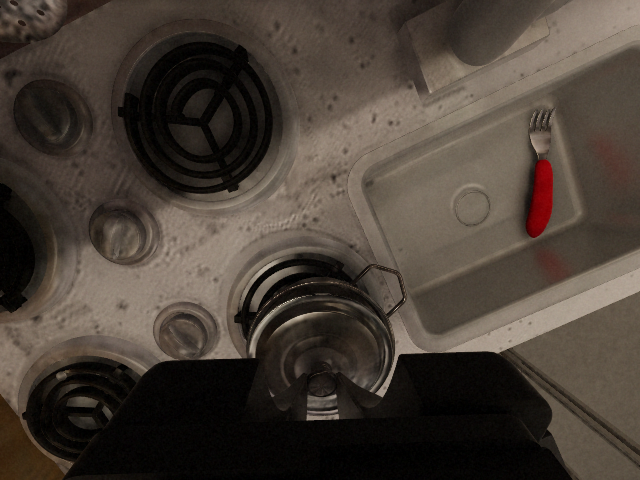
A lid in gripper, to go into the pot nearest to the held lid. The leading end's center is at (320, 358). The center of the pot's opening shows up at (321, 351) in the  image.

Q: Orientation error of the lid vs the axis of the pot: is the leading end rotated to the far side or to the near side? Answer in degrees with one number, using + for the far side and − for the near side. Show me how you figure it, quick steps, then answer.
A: If it were straight, the lid would be seen about 35° from end-on
It's seen about 41° from end-on
Its rear end leans 41 - 35 = 6° to the far side, so its leading end points to the near side
Final answer: -6
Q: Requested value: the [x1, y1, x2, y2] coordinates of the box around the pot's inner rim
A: [249, 283, 392, 414]
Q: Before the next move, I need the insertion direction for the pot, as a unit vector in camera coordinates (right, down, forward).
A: [-0.02, -0.16, 0.99]
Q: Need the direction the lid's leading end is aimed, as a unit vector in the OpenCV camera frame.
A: [-0.02, -0.25, 0.97]
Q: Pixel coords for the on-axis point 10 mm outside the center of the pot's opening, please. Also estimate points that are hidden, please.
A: (321, 361)
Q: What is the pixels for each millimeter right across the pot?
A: 1.5
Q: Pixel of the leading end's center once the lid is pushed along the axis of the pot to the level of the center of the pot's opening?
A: (320, 350)
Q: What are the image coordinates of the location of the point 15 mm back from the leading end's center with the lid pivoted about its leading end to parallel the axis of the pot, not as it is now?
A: (321, 374)
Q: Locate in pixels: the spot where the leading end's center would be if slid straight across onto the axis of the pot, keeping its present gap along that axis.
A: (321, 359)
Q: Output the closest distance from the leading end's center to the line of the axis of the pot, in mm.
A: 0.9
